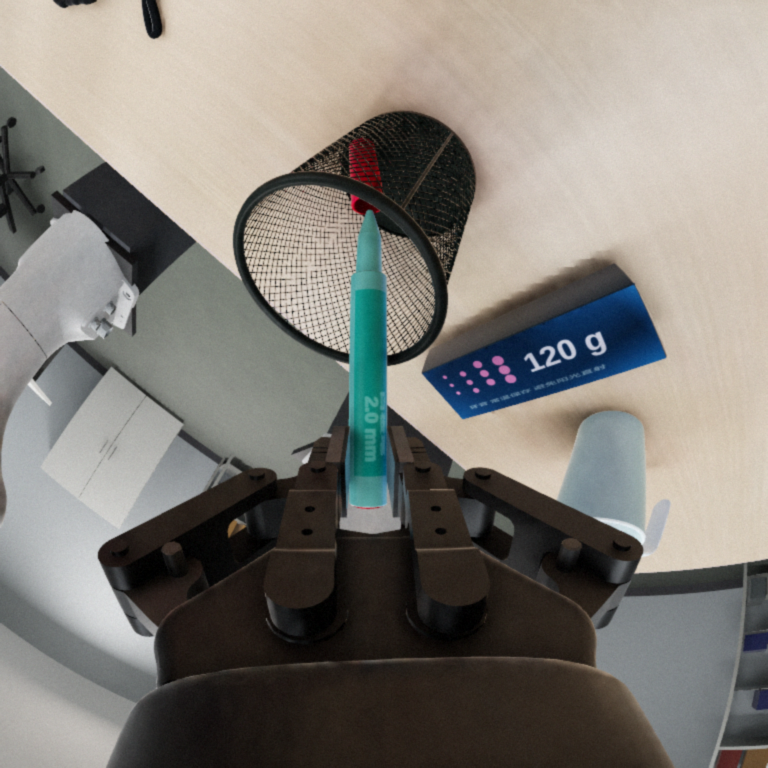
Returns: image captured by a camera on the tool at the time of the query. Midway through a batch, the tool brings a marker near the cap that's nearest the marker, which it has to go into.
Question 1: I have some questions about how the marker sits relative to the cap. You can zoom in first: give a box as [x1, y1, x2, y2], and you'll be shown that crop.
[320, 150, 430, 260]
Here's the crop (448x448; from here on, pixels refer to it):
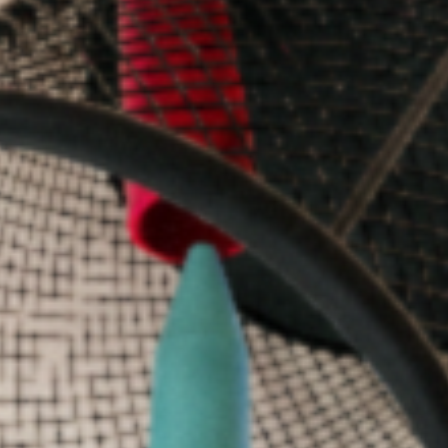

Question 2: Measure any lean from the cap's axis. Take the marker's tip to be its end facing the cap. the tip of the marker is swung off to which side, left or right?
right

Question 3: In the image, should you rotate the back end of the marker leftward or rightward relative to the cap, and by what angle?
Rightward, 6°

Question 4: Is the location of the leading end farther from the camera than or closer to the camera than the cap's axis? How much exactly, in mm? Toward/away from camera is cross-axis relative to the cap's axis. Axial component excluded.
0 mm

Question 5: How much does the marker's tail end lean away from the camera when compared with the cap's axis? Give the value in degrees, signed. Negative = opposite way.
5

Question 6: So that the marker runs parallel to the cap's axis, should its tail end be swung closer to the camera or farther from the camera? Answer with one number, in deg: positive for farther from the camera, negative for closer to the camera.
-5

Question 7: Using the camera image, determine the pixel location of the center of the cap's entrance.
(197, 224)

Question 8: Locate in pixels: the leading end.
(202, 247)

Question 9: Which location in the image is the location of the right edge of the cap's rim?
(255, 218)

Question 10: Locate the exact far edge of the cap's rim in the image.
(201, 259)

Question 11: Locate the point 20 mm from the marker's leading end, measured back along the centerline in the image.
(200, 395)

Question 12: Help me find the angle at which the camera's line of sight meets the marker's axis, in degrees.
58°

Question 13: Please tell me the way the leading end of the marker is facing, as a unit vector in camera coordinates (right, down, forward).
[0.00, -0.99, 0.10]

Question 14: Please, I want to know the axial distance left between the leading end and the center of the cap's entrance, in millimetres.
3 mm

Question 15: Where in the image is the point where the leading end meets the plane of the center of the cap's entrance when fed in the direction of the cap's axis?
(200, 226)

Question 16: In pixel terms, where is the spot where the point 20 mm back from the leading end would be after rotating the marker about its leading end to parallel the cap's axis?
(219, 385)
